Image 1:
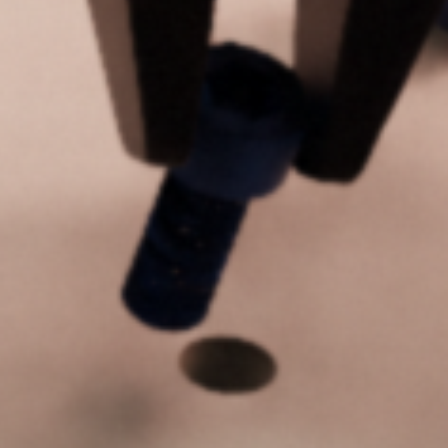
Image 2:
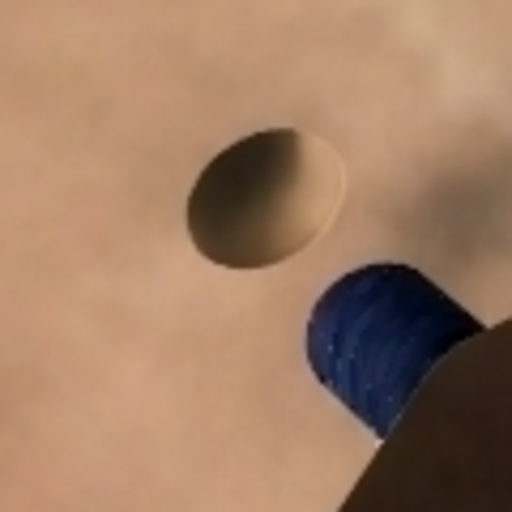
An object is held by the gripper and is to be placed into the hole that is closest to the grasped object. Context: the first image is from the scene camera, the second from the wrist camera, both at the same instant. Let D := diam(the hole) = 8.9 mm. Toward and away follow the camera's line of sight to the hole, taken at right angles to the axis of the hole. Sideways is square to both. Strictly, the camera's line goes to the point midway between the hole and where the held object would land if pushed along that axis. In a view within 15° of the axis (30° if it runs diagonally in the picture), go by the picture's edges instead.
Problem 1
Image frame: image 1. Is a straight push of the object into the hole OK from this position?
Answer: No. Swing the object's tail end 11 degrees to the left and 8 degrees away from the viewer, pivoting on its leading end. Shift the object 6.6 mm to the right and 0.6 mm away from the viewer. Then slide it straight in.
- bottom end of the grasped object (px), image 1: (163, 304)
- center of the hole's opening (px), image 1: (227, 364)
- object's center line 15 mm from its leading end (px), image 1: (208, 190)
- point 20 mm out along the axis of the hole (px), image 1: (250, 186)
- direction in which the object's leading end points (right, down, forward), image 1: [-0.31, 0.70, 0.64]
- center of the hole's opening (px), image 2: (266, 201)
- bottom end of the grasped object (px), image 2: (370, 327)
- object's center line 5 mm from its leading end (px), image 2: (407, 361)
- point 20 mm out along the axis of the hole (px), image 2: (405, 415)
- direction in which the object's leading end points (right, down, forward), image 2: [-0.41, -0.28, 0.87]
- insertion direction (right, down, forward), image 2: [-0.38, -0.50, 0.78]
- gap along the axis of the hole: 6.2 mm
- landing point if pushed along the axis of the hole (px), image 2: (329, 265)
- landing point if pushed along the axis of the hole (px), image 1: (156, 359)
